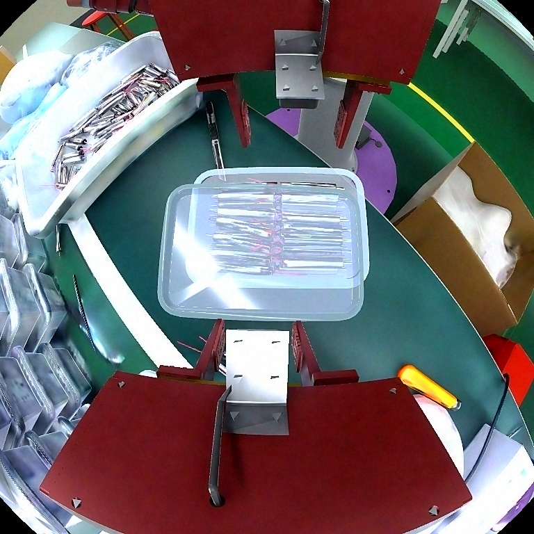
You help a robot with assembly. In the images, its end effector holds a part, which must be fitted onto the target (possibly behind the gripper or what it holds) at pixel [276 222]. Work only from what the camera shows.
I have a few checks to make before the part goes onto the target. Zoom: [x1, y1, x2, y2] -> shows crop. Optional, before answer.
[120, 130, 440, 450]
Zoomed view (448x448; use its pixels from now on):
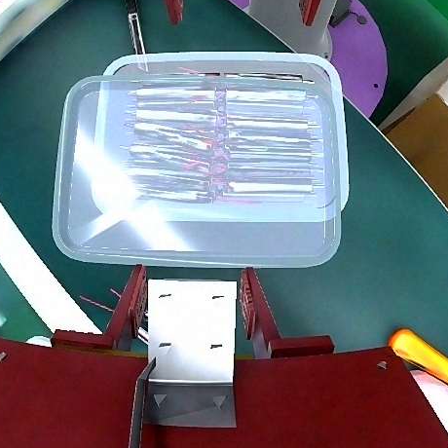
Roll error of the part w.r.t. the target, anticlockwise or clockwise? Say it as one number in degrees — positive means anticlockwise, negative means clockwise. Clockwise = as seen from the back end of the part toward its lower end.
0
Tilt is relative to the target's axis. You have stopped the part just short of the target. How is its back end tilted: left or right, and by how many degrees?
Right, 6°
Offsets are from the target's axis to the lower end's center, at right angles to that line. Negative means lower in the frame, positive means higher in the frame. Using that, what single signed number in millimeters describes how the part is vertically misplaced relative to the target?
-29.5 mm
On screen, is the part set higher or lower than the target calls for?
lower
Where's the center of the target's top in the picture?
(219, 128)
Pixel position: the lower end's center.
(198, 168)
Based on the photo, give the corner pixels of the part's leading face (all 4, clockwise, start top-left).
(71, 81), (329, 89), (336, 266), (54, 259)
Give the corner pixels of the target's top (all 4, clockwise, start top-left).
(103, 56), (337, 55), (349, 220), (89, 216)
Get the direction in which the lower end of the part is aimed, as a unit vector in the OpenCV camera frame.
[-0.03, 0.14, 0.99]
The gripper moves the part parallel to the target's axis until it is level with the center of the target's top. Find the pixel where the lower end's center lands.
(200, 172)
